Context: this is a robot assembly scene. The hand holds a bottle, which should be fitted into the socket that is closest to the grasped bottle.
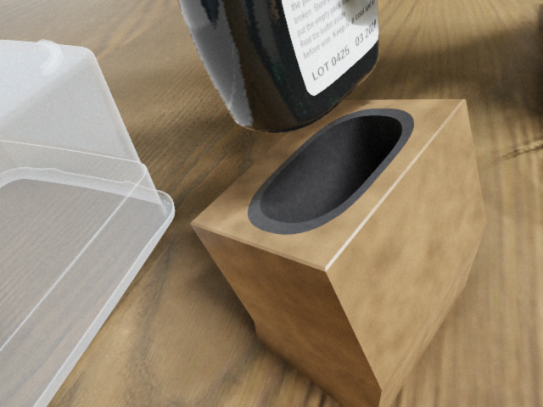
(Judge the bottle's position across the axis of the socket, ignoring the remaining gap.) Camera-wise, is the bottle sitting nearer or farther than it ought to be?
nearer

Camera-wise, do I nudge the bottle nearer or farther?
farther

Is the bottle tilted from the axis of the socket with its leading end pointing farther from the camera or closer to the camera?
farther

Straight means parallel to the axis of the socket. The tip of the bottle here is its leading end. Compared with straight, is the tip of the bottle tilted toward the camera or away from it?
The tip is tilted 5.3° away from the camera.

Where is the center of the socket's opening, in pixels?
(331, 163)

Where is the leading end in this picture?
(308, 90)

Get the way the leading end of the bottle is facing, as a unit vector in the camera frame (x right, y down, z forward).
[0.27, 0.74, 0.62]

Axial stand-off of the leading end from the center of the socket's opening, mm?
27.1 mm

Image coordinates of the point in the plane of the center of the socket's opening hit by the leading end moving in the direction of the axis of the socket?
(337, 165)

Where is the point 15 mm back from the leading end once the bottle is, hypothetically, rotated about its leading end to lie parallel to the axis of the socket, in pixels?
(290, 40)
